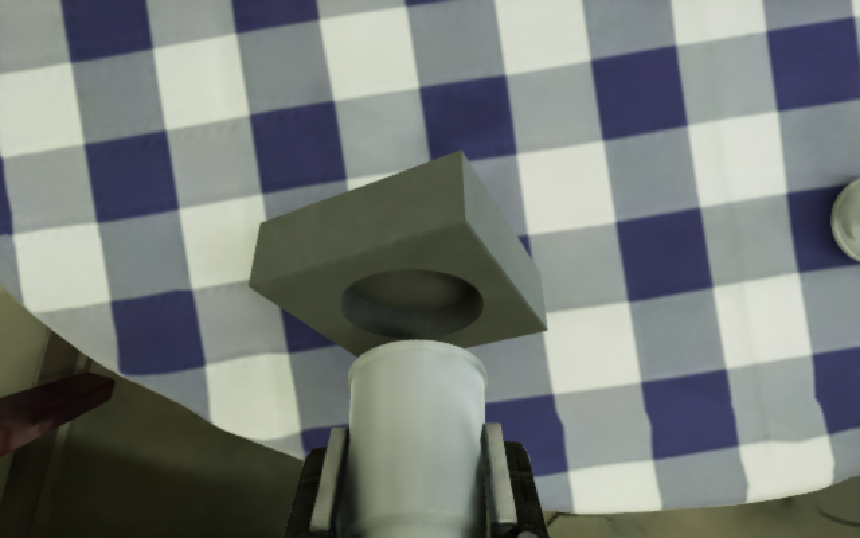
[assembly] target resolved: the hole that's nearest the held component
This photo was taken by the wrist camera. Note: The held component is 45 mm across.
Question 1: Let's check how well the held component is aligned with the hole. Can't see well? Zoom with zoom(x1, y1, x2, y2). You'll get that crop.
zoom(230, 58, 710, 538)
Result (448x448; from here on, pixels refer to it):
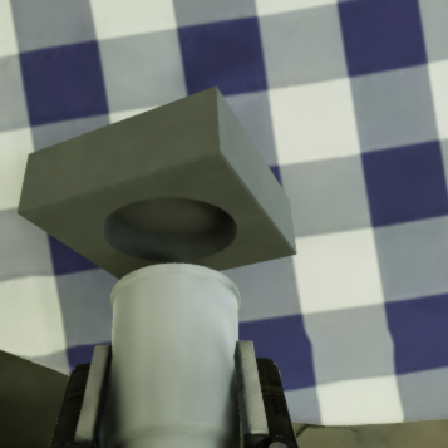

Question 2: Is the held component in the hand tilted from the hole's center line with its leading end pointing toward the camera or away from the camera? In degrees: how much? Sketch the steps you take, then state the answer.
If it were straight, the held component would be seen about 69° from end-on
It's seen about 59° from end-on
Its rear end leans 69 - 59 = 10° toward the camera, so its leading end points away from the camera
So: Away, 10°

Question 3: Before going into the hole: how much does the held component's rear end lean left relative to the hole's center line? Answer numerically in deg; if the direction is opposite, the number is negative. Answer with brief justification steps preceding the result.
Leading end at [175, 299]
30 mm back along its center line: [175, 383]
If it were straight, that would be at [175, 389]
The difference has a component of 0.4 px left
At about 3.18 px/mm, that's 0.4 / 3.18 = 0.1 mm
Its rear end leans asin(0.1 / 30) = 0° that way
So: 0

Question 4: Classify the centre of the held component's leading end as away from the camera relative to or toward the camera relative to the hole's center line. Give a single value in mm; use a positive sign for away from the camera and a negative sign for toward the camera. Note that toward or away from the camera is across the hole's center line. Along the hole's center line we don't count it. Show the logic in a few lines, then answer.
Leading end at [175, 299], hole at [170, 233]
Gap along the axis ≈ 22.4 mm
Pushed straight in, it lands at [175, 242]
Its miss has a component of 9.5 px away from the camera
Scale that way ≈ 1.29 px/mm
Offset = 9.5 / 1.29 = 7.4 mm
So: 7.4
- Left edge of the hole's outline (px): [102, 232]
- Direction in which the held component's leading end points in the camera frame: [-0.01, -0.74, 0.67]
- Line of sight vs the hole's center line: 61°
